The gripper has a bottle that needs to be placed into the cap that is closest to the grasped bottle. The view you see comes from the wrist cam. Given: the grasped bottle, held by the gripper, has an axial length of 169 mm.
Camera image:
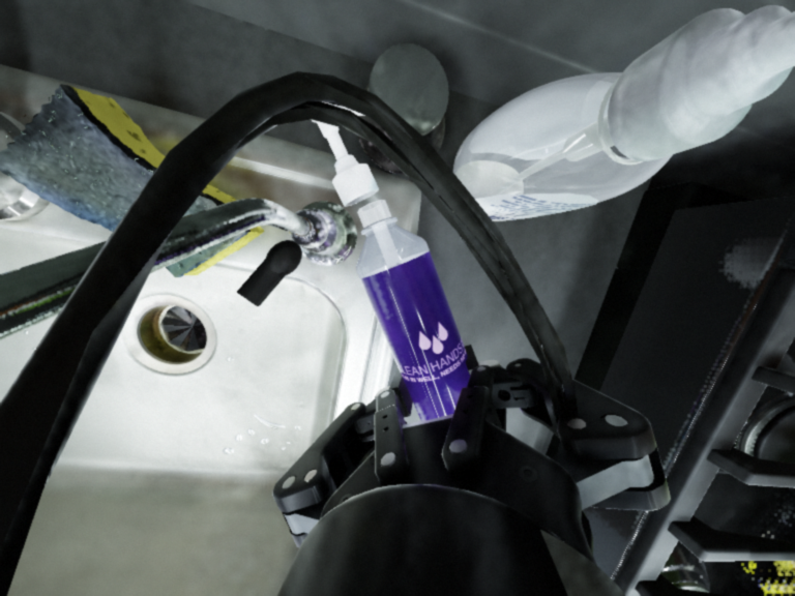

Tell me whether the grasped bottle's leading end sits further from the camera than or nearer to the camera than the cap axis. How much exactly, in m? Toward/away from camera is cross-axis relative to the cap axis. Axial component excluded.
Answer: Unclear from this view: probably between 0.0220 m nearer and 0.0030 m nearer. A closer look or another angle would help.
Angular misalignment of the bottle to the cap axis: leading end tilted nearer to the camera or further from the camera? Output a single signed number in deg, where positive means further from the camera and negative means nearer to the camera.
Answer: +6
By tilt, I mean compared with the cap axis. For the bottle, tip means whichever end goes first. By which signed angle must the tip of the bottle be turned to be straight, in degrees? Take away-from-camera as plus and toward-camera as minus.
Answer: -6°
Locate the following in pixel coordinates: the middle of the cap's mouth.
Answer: [361, 198]
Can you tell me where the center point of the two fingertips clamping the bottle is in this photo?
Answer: [438, 365]
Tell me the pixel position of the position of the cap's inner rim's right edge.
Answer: [376, 191]
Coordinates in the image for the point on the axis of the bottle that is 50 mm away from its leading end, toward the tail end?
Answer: [401, 281]
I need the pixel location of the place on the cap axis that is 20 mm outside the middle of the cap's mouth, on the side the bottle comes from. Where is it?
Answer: [375, 228]
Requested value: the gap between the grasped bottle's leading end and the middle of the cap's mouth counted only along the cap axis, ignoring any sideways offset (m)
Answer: 0.0072 m
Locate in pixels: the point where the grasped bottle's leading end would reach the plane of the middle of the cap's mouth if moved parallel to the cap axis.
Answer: [365, 194]
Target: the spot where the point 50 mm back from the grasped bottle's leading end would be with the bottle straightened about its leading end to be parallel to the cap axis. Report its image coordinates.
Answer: [404, 278]
